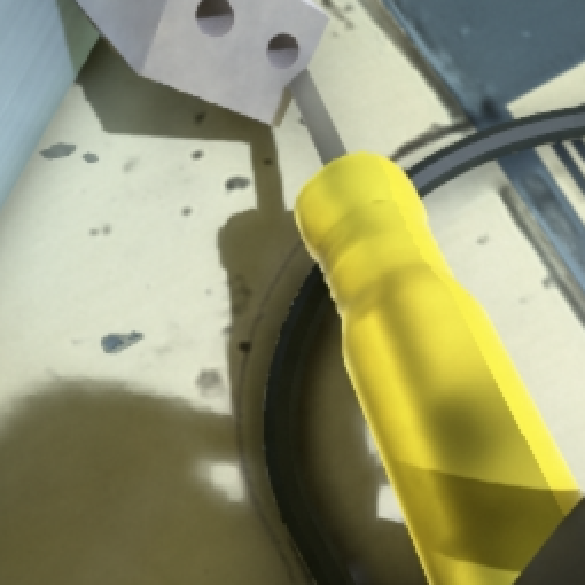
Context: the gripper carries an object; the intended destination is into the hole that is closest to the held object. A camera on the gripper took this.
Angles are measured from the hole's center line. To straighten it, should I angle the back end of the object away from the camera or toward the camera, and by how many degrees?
Away from the camera, 9 degrees
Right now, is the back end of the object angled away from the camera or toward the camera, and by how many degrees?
Toward the camera, 9 degrees
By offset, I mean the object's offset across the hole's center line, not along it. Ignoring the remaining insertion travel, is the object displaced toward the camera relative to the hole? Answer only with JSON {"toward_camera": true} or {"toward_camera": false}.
{"toward_camera": false}
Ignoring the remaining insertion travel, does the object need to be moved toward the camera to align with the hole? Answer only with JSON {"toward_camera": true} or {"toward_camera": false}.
{"toward_camera": true}
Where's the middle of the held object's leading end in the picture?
[297, 76]
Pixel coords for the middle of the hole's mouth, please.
[283, 51]
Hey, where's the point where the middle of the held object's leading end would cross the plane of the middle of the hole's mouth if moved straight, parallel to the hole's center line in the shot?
[291, 69]
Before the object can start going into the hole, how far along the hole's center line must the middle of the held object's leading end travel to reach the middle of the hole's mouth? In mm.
3 mm
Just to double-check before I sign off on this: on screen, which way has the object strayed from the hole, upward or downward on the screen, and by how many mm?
Downward, 2 mm
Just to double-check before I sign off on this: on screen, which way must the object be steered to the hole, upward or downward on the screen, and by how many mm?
Upward, 2 mm
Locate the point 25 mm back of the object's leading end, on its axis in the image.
[326, 139]
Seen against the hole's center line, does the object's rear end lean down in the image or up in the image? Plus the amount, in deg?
13° down
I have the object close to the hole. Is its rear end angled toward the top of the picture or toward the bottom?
Bottom
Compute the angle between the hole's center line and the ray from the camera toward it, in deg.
37
